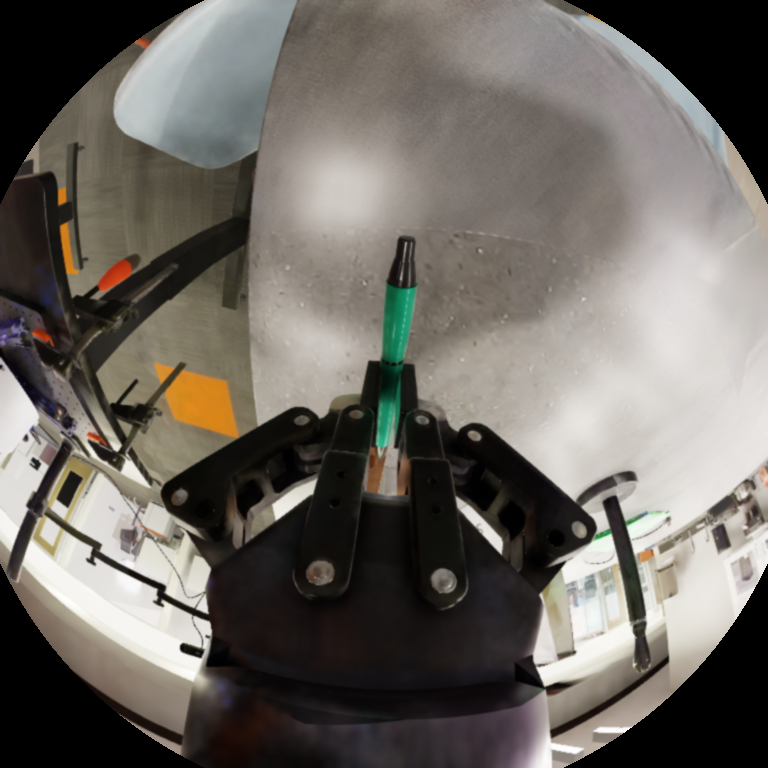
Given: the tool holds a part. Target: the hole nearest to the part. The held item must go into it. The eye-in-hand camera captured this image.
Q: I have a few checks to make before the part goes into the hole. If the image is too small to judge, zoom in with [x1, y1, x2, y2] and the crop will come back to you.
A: [340, 410, 440, 510]
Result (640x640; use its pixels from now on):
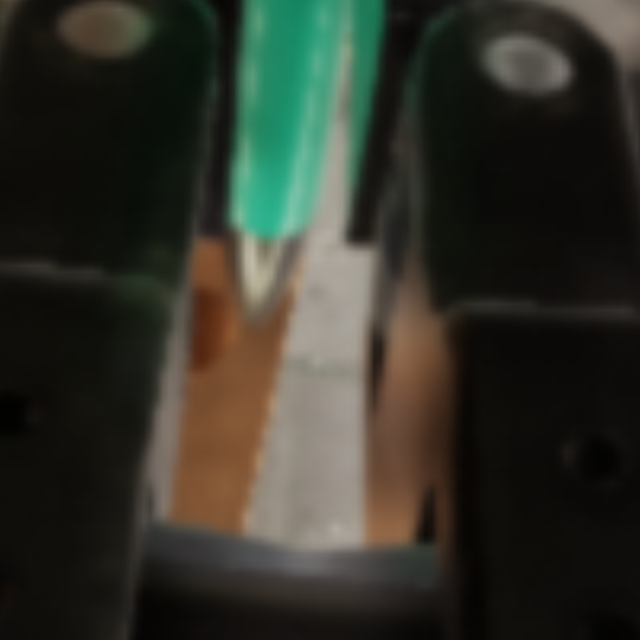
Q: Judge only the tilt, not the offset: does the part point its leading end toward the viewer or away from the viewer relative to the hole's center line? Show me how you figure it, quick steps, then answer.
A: If it were straight, the part would be seen about 33° from end-on
It's seen about 31° from end-on
Its rear end leans 33 - 31 = 2° toward the viewer, so its leading end points away from the viewer
Answer: Away
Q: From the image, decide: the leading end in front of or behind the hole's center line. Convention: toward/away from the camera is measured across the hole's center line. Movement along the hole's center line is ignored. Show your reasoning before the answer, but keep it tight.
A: Leading end at (253, 312), hole at (187, 327)
Gap along the axis ≈ 9.6 mm
Pushed straight in, it lands at (244, 358)
Its miss has a component of 21.2 px toward the viewer
Scale that way ≈ 7.71 px/mm
Offset = 21.2 / 7.71 = 2.7 mm
Answer: In front
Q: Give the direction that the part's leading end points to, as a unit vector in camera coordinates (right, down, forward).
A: [-0.08, 0.71, 0.70]
